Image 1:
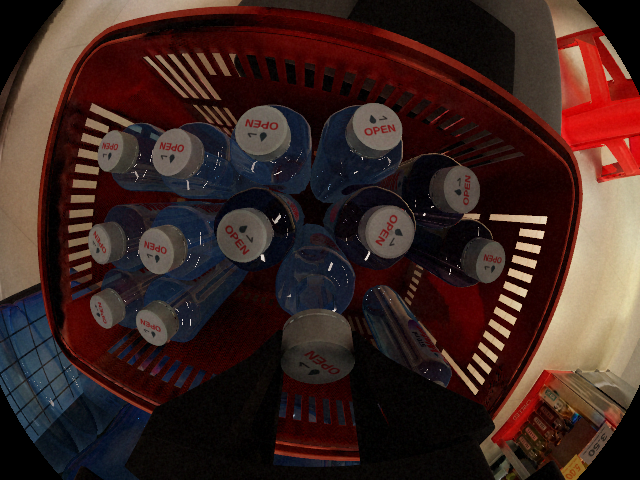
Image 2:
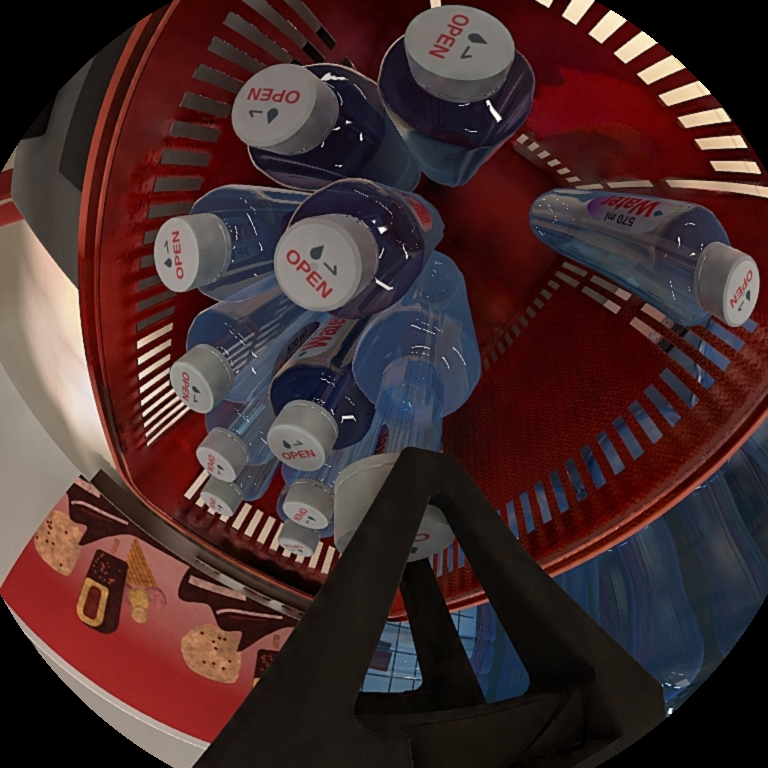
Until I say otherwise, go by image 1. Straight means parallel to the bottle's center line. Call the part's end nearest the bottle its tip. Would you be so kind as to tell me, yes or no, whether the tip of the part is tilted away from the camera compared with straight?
No
